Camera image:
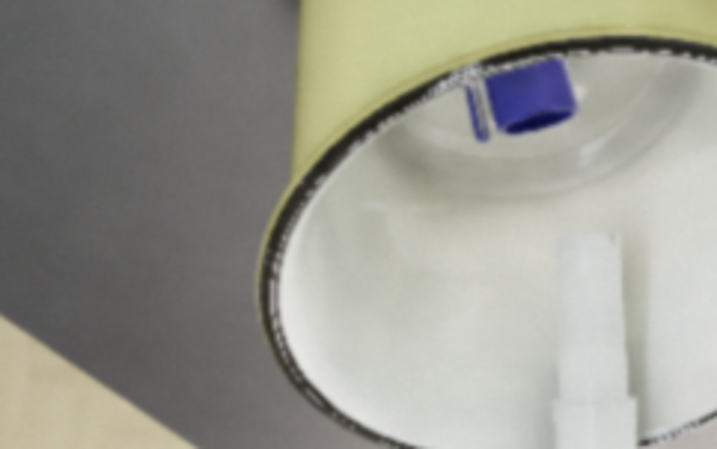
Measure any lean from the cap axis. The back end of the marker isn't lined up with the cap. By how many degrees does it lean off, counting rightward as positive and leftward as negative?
-12°
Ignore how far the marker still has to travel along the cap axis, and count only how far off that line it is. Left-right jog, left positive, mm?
3 mm
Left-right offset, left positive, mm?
-3 mm
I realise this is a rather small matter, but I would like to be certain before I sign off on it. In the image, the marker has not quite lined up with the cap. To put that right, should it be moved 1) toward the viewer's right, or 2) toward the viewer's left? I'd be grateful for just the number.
2
